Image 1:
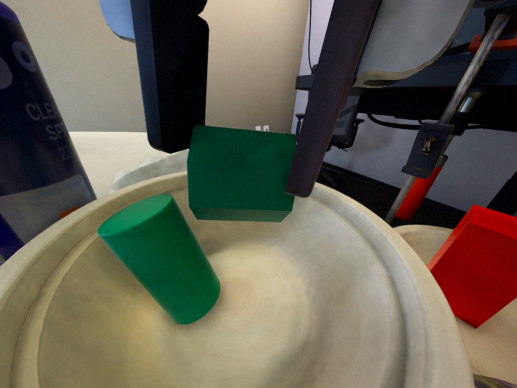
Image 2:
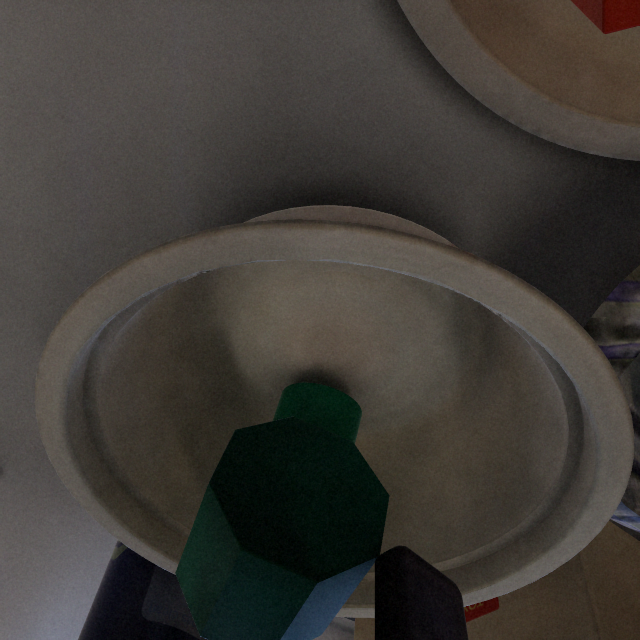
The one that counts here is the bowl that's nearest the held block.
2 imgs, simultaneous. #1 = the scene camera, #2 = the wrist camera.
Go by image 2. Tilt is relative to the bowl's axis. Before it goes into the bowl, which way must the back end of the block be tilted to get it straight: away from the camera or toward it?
The back end must be tilted 5° away from the camera.
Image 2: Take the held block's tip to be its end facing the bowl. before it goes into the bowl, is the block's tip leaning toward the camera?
no
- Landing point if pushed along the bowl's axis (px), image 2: (301, 465)
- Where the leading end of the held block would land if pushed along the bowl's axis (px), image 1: (240, 218)
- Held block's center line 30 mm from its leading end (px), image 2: (266, 575)
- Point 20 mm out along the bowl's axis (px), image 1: (234, 187)
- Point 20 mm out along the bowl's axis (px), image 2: (312, 544)
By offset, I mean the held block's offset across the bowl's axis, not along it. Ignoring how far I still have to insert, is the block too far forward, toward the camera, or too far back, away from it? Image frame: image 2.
It's too far forward.
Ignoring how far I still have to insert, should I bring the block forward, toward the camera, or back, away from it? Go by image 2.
I should bring it back.
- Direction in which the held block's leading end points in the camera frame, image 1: [-0.09, 0.93, 0.34]
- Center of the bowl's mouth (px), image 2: (320, 477)
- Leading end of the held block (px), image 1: (240, 213)
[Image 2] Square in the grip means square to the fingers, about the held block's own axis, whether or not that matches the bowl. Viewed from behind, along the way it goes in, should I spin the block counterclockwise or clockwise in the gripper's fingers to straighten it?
clockwise
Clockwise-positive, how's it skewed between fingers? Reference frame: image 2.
-24°
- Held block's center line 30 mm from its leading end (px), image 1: (244, 150)
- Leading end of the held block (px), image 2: (299, 474)
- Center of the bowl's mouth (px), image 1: (235, 226)
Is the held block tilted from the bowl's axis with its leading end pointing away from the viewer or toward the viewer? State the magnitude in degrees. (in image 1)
Toward, 8 deg
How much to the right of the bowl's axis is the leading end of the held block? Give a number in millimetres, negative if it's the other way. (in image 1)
2.5
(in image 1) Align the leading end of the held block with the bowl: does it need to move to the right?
No
